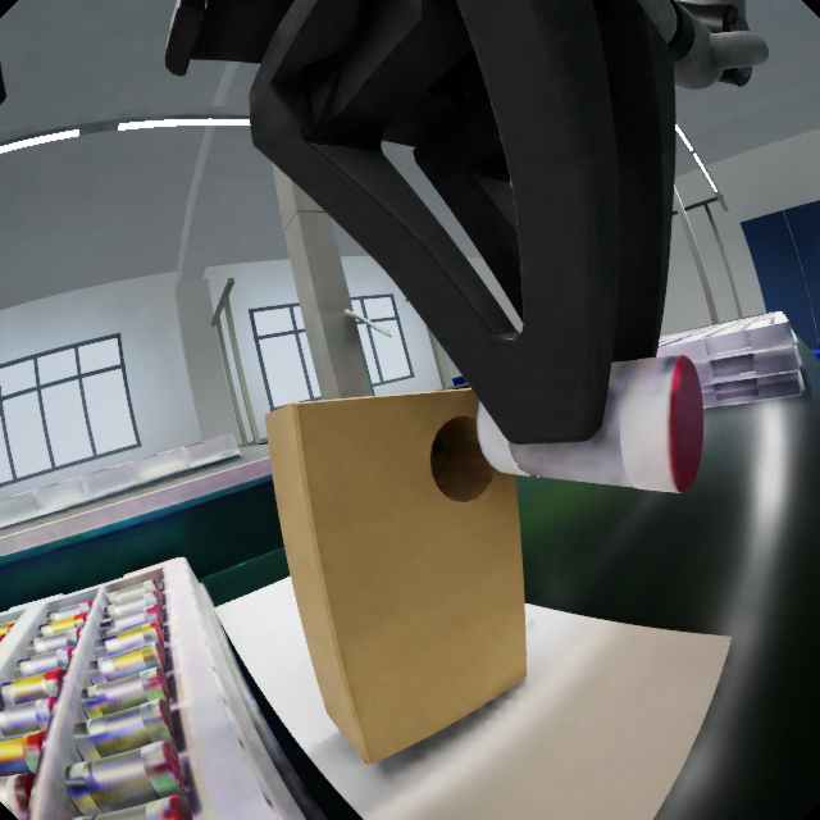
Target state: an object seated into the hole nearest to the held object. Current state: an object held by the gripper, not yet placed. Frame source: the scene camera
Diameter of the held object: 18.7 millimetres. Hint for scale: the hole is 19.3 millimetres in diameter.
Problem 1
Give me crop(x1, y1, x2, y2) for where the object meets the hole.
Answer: crop(300, 130, 810, 640)
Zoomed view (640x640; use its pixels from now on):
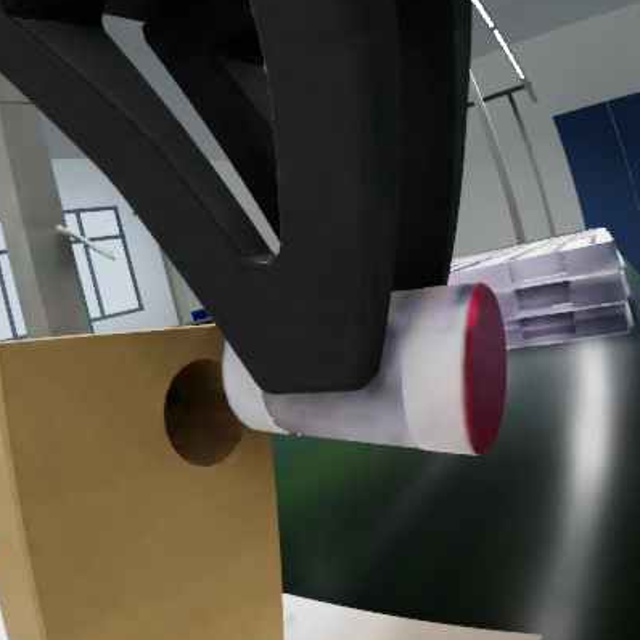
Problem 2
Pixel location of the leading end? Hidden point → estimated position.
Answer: (264, 367)
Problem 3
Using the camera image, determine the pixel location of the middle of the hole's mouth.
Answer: (207, 412)
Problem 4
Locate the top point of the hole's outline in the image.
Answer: (205, 358)
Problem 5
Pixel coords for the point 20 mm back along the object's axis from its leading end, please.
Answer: (385, 368)
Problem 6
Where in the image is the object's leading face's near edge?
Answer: (219, 367)
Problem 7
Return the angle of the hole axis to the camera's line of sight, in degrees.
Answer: 41 deg
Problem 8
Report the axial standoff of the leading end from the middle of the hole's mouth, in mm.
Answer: 17.2 mm
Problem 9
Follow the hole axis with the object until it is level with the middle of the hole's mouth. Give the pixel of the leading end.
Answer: (191, 374)
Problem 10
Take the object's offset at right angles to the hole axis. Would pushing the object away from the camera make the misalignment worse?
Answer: No
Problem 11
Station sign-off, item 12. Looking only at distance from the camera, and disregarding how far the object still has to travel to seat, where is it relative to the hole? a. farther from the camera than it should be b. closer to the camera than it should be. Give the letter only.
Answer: b
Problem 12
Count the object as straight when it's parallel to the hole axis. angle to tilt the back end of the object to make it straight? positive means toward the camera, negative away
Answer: +2°
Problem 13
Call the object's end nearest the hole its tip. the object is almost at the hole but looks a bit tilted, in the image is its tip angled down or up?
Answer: its tip is angled up.
